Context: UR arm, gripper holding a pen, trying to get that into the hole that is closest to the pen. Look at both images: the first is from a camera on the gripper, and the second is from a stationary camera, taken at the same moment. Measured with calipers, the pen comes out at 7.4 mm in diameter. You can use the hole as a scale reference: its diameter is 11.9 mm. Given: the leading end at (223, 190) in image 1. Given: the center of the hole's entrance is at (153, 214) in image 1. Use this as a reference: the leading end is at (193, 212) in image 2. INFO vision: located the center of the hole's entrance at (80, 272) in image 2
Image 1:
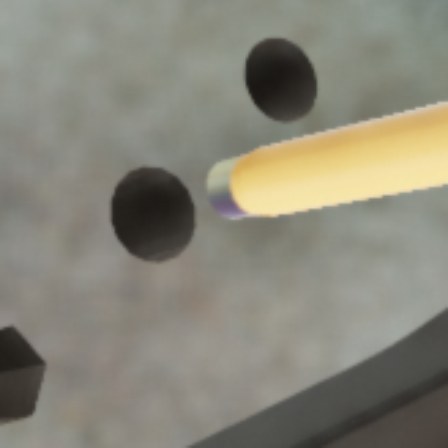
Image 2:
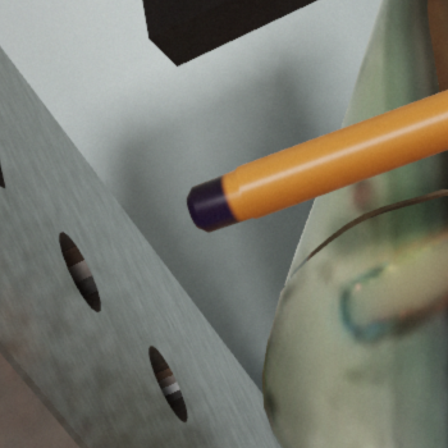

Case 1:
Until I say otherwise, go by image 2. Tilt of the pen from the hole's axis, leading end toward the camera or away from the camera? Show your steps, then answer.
If it were straight, the pen would be seen about 79° from end-on
It's seen about 77° from end-on
Its tail end leans 79 - 77 = 2° toward the camera, so its leading end points away from the camera
Answer: Away
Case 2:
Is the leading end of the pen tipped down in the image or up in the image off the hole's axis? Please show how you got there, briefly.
Leading end at (193, 212)
30 mm back along its center line: (402, 136)
If it were straight, that would be at (395, 116)
The difference has a component of 21.3 px down in the image
At about 7.59 px/mm, that's 21.3 / 7.59 = 2.8 mm
Its tail end leans asin(2.8 / 30) = 5° that way, so its leading end points up in the image
Answer: Up
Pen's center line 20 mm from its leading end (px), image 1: (341, 165)
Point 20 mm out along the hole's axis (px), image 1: (239, 184)
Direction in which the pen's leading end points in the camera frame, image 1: [-0.63, 0.18, 0.76]
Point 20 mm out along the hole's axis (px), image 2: (211, 209)
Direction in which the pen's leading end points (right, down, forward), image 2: [-0.90, 0.32, 0.28]
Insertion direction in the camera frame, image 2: [-0.88, 0.41, 0.24]
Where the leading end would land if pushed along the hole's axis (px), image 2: (77, 267)
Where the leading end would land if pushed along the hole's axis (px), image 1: (148, 217)
